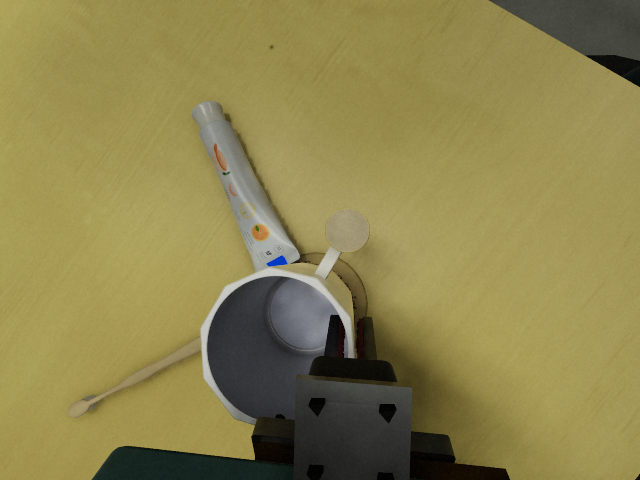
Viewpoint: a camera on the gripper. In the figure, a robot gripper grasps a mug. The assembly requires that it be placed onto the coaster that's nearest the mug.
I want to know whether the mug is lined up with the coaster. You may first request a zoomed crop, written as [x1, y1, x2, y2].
[210, 240, 390, 420]
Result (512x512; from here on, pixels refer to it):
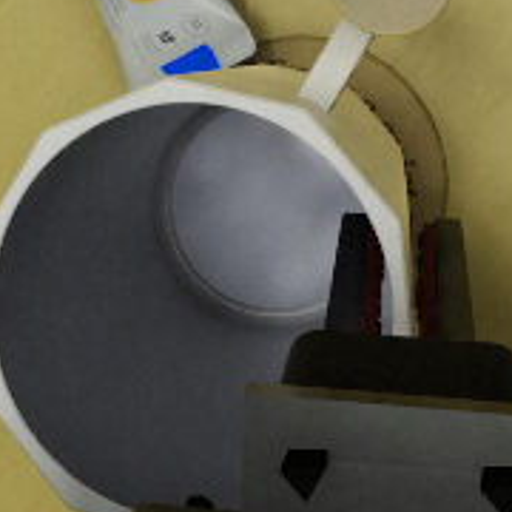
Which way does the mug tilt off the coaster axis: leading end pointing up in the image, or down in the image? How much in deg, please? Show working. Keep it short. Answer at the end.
Leading end at (275, 200)
50 mm back along its center line: (244, 238)
If it were straight, that would be at (241, 240)
The difference has a component of 2.9 px up in the image
At about 4.06 px/mm, that's 2.9 / 4.06 = 0.7 mm
Its back end leans asin(0.7 / 50) = 1° that way, so its leading end points down in the image
Answer: 1 degree down
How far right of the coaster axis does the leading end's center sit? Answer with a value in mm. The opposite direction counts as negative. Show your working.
Leading end at (275, 200), coaster at (300, 182)
Gap along the axis ≈ 24.5 mm
Pushed straight on, it lands at (287, 185)
Its miss has a component of 12.9 px left
Scale that way ≈ 2.91 px/mm
Offset = 12.9 / 2.91 = 4.4 mm
Answer: -4.4
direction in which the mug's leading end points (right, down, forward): [0.11, 0.06, 0.99]
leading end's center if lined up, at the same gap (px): (289, 196)
